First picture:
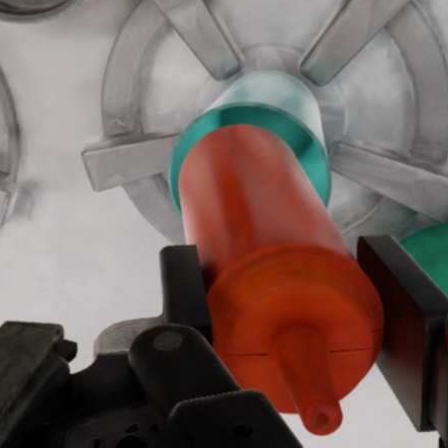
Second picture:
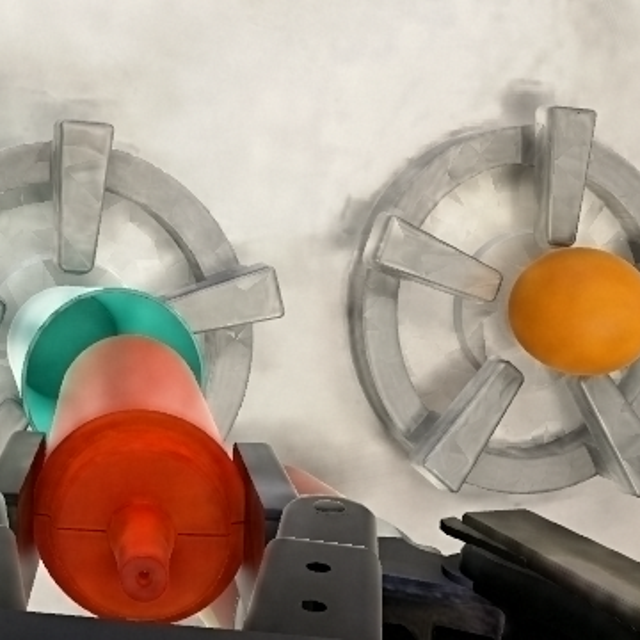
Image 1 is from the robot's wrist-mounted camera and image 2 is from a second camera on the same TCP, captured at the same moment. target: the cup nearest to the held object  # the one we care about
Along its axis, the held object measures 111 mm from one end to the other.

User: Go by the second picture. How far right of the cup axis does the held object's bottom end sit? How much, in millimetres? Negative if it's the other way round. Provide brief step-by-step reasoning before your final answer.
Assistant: Leading end at [129, 404], cup at [114, 382]
Gap along the axis ≈ 10.3 mm
Pushed straight in, it lands at [119, 396]
Its miss has a component of 4.4 px right
Scale that way ≈ 3.8 px/mm
Offset = 4.4 / 3.8 = 1.2 mm
Answer: 1.2
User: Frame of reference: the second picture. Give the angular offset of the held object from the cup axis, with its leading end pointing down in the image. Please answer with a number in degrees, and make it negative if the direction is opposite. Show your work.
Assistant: Leading end at [129, 404]
50 mm back along its center line: [134, 459]
If it were straight, that would be at [194, 456]
The difference has a component of 2.4 px down in the image
At about 5.09 px/mm, that's 2.4 / 5.09 = 0.5 mm
Its back end leans asin(0.5 / 50) = 1° that way, so its leading end points up in the image
Answer: -1
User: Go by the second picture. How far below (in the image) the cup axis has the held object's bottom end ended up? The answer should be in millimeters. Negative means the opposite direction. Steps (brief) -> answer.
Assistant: Leading end at [129, 404], cup at [114, 382]
Gap along the axis ≈ 10.3 mm
Pushed straight in, it lands at [119, 396]
Its miss has a component of 13.9 px down in the image
Scale that way ≈ 3.89 px/mm
Offset = 13.9 / 3.89 = 3.6 mm
Answer: 3.6
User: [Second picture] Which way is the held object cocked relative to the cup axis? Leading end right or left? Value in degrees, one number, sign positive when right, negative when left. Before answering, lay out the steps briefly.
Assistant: Leading end at [129, 404]
50 mm back along its center line: [134, 459]
If it were straight, that would be at [194, 456]
The difference has a component of 57.8 px left
At about 4.94 px/mm, that's 57.8 / 4.94 = 11.7 mm
Its back end leans asin(11.7 / 50) = 14° that way, so its leading end points right
Answer: 14
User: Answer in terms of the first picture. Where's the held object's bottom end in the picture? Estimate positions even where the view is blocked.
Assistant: [239, 182]
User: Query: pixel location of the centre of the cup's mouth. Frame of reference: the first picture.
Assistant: [247, 181]
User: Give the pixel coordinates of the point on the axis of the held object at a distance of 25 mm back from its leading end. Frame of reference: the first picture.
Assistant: [250, 214]
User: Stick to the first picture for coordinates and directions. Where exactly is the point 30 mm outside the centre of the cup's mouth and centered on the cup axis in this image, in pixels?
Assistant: [235, 220]
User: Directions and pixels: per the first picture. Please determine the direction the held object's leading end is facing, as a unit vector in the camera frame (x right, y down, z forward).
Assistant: [-0.01, -0.30, 0.95]
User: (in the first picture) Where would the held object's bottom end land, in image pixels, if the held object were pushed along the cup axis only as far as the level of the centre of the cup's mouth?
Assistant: [243, 170]
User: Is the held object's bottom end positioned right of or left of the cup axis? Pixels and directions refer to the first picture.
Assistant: Left
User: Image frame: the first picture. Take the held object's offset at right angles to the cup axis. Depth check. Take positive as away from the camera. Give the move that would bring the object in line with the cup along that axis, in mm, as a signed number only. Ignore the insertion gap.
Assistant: +3.0
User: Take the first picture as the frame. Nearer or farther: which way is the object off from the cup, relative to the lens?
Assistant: Nearer
